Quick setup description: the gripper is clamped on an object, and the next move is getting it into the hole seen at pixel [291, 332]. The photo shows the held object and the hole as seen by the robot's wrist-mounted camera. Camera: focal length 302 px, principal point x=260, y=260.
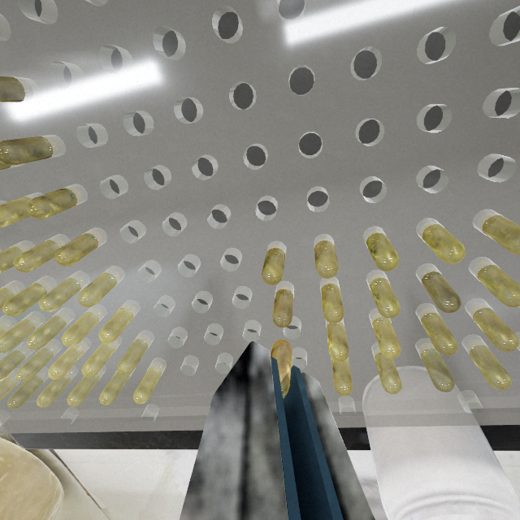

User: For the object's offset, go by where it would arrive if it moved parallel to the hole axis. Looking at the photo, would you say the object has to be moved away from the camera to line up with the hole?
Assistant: Yes
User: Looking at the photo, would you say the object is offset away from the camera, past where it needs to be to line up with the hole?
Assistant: No
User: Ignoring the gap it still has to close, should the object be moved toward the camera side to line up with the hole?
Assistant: No
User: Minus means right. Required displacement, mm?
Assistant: -2.8 mm
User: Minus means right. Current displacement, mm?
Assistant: 2.8 mm
